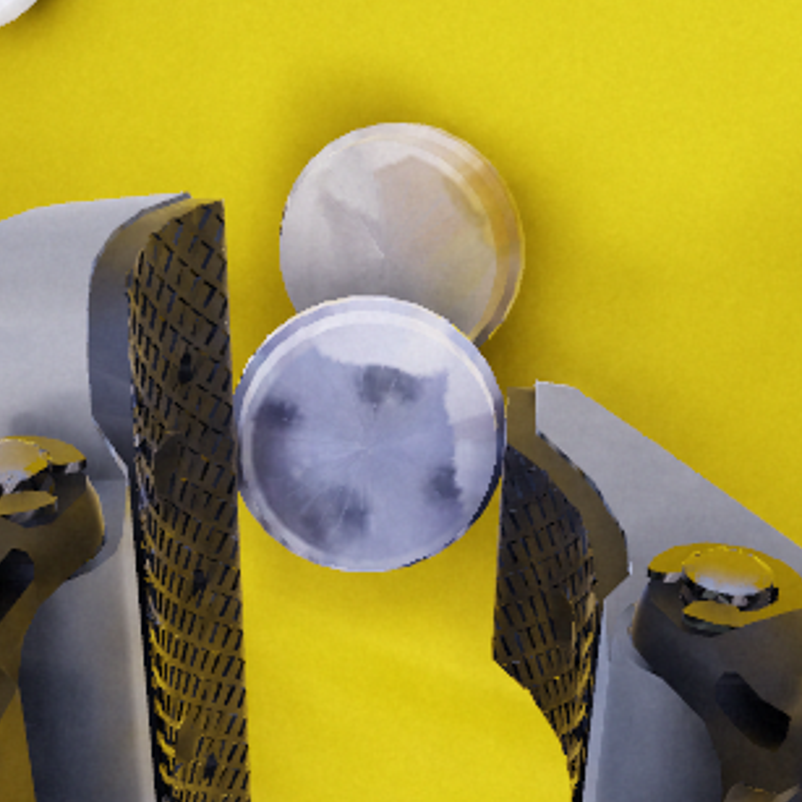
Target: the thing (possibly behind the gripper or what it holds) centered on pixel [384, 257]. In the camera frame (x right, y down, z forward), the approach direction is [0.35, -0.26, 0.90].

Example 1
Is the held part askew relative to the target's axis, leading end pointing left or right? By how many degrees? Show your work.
Leading end at (366,431)
10 mm back along its center line: (370,458)
If it were straight, that would be at (327,461)
The difference has a component of 40.2 px right
At about 10.76 px/mm, that's 40.2 / 10.76 = 3.7 mm
Its back end leans asin(3.7 / 10) = 22° that way, so its leading end points left
Answer: left, 22°
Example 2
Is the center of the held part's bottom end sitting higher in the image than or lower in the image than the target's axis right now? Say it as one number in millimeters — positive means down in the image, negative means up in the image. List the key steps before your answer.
Leading end at (366,431), target at (384,257)
Gap along the axis ≈ 13.1 mm
Pushed straight on, it lands at (409,398)
Its miss has a component of 138.3 px down in the image
Scale that way ≈ 9.65 px/mm
Offset = 138.3 / 9.65 = 14.3 mm
Answer: 14.3
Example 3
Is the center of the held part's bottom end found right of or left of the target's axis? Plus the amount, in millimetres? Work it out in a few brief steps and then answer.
Leading end at (366,431), target at (384,257)
Gap along the axis ≈ 13.1 mm
Pushed straight on, it lands at (409,398)
Its miss has a component of 26.7 px right
Scale that way ≈ 9.36 px/mm
Offset = 26.7 / 9.36 = 2.9 mm
Answer: right, 2.9 mm
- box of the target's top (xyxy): [278, 141, 495, 370]
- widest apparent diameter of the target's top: 232 px
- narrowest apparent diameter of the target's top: 212 px
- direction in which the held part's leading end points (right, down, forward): [-0.02, -0.23, 0.97]
